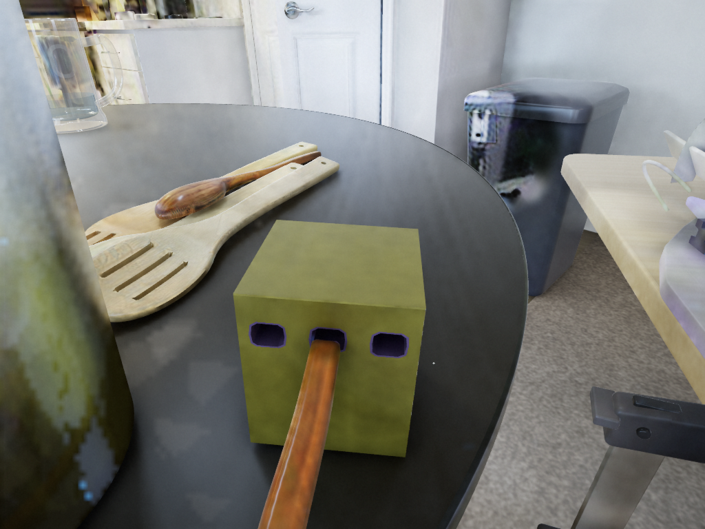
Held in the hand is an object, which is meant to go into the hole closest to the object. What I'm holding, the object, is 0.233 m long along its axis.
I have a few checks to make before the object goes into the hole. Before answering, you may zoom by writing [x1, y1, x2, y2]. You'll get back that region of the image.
[240, 310, 410, 480]
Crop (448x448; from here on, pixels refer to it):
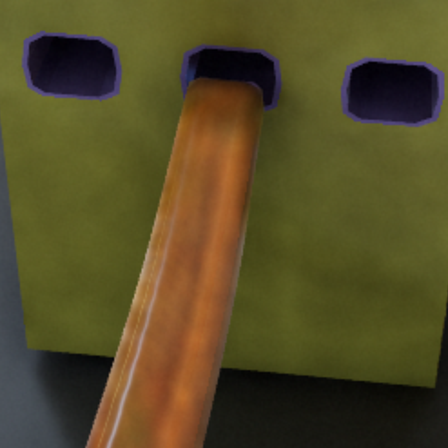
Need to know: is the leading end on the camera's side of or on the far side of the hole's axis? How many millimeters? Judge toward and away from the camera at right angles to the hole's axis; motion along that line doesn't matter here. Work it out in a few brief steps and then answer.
Leading end at (226,96), hole at (230,79)
Gap along the axis ≈ 0.6 mm
Pushed straight in, it lands at (227,92)
Its miss has a component of 13.6 px away from the camera
Scale that way ≈ 6.43 px/mm
Offset = 13.6 / 6.43 = 2.1 mm
Answer: far side, 2.1 mm
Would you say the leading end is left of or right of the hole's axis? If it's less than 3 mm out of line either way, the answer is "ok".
ok
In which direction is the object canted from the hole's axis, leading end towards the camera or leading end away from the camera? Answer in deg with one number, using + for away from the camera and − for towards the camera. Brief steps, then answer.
If it were straight, the object would be seen about 40° from end-on
It's seen about 41° from end-on
Its rear end leans 41 - 40 = 1° away from the camera, so its leading end points towards the camera
Answer: -1
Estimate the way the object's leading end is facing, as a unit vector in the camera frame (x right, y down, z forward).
[0.10, -0.50, 0.86]
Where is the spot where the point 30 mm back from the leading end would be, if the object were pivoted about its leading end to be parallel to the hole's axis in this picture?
(184,292)
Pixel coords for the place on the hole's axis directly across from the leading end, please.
(230,82)
